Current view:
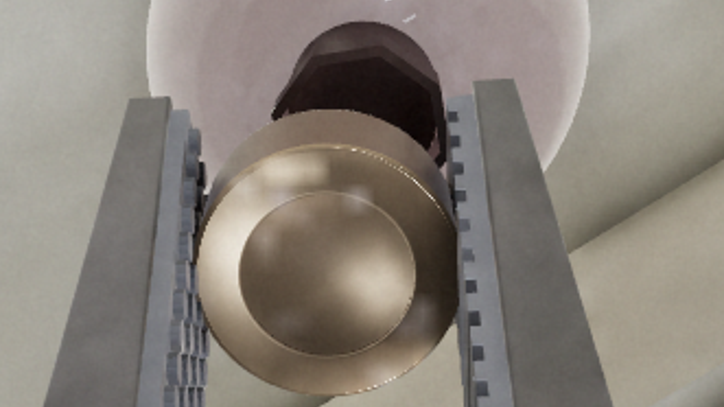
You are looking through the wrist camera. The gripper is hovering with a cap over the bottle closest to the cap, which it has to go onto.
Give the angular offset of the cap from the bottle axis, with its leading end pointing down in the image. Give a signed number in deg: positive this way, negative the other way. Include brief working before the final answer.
Leading end at (330, 228)
10 mm back along its center line: (328, 260)
If it were straight, that would be at (327, 254)
The difference has a component of 6.6 px down in the image
At about 8.76 px/mm, that's 6.6 / 8.76 = 0.8 mm
Its back end leans asin(0.8 / 10) = 5° that way, so its leading end points up in the image
Final answer: -5
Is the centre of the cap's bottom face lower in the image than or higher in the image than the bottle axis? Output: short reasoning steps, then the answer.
Leading end at (330, 228), bottle at (360, 134)
Gap along the axis ≈ 22.4 mm
Pushed straight on, it lands at (336, 180)
Its miss has a component of 46.6 px down in the image
Scale that way ≈ 7.45 px/mm
Offset = 46.6 / 7.45 = 6.3 mm
Final answer: Lower
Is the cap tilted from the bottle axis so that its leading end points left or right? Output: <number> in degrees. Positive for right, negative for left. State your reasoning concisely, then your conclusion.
Leading end at (330, 228)
10 mm back along its center line: (328, 260)
If it were straight, that would be at (327, 254)
The difference has a component of 1.5 px right
At about 9.14 px/mm, that's 1.5 / 9.14 = 0.2 mm
Its back end leans asin(0.2 / 10) = 1° that way, so its leading end points left
Final answer: -1
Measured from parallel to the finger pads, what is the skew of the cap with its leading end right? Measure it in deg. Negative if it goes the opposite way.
0
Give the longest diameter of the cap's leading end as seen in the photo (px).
252 px
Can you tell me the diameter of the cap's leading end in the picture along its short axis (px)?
235 px
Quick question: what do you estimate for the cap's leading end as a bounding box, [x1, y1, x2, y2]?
[204, 107, 456, 343]
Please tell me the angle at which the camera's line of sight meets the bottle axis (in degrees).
13°
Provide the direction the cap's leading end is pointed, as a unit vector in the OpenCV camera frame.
[0.01, -0.29, 0.96]
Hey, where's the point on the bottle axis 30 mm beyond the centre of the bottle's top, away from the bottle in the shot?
(356, 193)
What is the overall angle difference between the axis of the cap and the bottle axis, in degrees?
4°
